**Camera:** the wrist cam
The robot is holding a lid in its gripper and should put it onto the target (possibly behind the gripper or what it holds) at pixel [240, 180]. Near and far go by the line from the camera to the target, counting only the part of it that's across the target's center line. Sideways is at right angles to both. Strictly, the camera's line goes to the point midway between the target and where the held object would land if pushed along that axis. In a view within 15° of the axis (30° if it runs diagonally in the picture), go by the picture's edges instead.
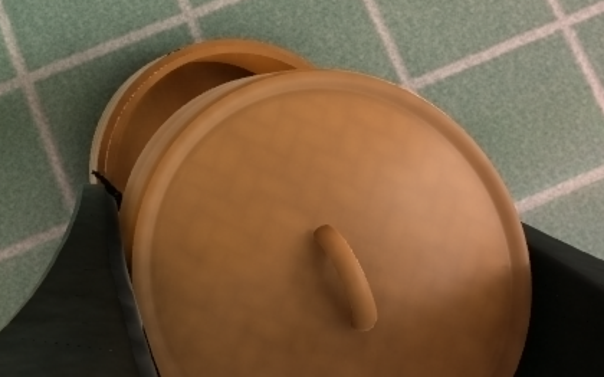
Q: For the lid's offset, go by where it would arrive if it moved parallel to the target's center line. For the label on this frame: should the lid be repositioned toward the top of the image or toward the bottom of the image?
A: Top
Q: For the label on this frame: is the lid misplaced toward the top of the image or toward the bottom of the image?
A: Bottom
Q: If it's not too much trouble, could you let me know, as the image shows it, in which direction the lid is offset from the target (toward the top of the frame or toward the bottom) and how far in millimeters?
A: Toward the bottom of the frame, 7.7 mm
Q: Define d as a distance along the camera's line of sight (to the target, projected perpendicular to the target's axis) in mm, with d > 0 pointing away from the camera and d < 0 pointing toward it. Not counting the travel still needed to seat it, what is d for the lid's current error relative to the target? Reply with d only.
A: 5.3
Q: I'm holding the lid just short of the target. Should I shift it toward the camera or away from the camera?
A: I should shift it toward the camera.
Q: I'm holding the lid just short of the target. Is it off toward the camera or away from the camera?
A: It's off away from the camera.
